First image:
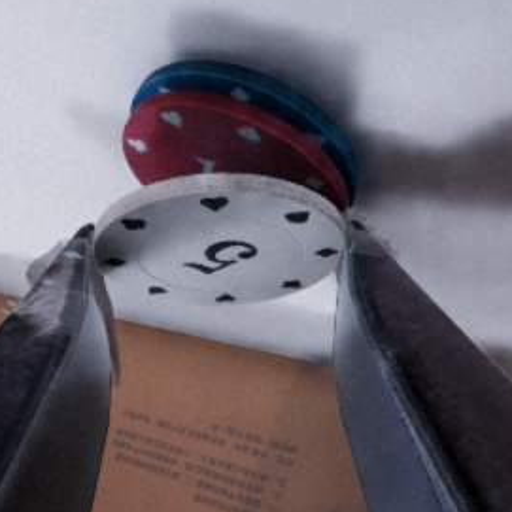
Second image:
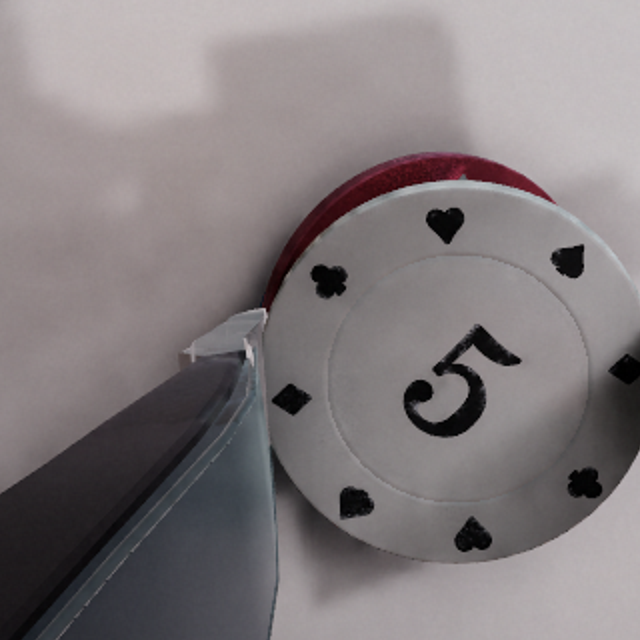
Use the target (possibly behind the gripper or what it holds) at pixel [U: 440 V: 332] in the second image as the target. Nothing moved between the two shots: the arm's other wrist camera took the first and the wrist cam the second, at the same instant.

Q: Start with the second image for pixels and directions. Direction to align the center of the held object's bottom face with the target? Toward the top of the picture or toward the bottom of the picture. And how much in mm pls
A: up, 1 mm
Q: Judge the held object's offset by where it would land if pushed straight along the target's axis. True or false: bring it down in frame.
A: False
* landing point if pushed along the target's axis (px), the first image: (243, 191)
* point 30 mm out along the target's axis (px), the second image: (584, 435)
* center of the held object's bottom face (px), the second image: (457, 370)
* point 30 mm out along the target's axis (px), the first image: (153, 351)
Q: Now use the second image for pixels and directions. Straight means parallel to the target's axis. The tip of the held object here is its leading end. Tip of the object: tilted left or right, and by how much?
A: Right by 24°
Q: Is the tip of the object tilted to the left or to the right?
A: The tip is tilted to the right.
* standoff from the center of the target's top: 10 mm
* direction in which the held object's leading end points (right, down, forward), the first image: [-0.05, -0.90, 0.44]
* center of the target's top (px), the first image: (230, 188)
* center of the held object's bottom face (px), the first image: (221, 240)
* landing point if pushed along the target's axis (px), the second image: (420, 341)
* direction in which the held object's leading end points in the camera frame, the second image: [-0.02, -0.18, 0.98]
